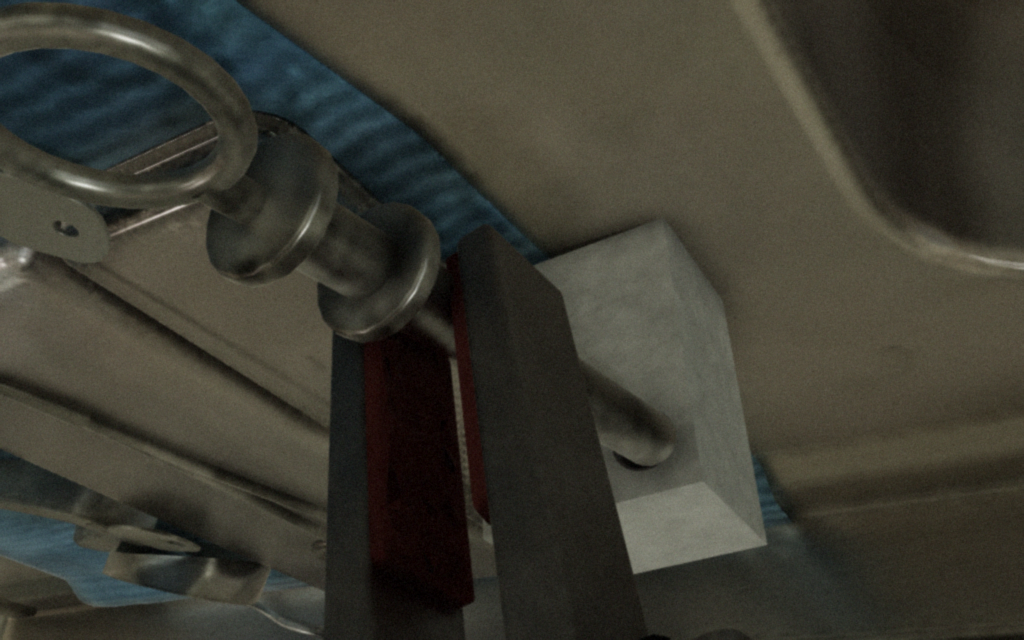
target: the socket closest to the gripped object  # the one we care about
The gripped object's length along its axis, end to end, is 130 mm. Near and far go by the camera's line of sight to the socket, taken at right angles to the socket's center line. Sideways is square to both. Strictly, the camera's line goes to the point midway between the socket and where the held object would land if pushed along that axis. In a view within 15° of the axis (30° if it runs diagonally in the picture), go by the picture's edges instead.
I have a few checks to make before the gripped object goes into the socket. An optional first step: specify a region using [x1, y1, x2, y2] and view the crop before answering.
[560, 310, 790, 540]
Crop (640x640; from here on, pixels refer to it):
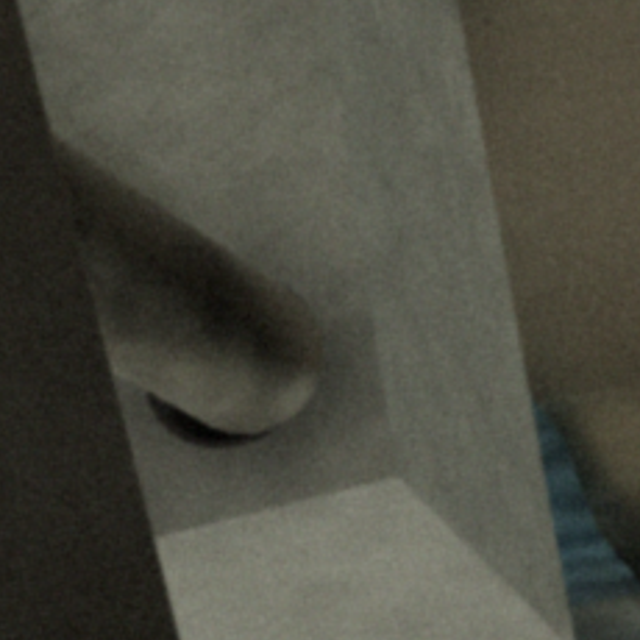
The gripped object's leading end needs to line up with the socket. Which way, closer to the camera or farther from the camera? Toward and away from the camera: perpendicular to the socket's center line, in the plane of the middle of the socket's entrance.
Farther
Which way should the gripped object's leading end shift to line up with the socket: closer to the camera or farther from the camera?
Farther
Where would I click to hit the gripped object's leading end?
(262, 365)
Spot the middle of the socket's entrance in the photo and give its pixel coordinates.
(231, 361)
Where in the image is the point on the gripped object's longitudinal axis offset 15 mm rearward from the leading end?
(149, 298)
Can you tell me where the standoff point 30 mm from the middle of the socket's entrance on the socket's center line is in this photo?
(29, 168)
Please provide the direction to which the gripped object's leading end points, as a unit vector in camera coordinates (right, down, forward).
[0.56, 0.36, 0.75]
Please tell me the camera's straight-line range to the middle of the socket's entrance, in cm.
19.3 cm
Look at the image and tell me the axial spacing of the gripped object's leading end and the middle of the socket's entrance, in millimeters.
4.9
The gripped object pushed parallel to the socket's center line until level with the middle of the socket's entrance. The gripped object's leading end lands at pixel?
(291, 393)
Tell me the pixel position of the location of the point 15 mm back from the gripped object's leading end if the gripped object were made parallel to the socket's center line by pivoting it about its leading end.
(165, 271)
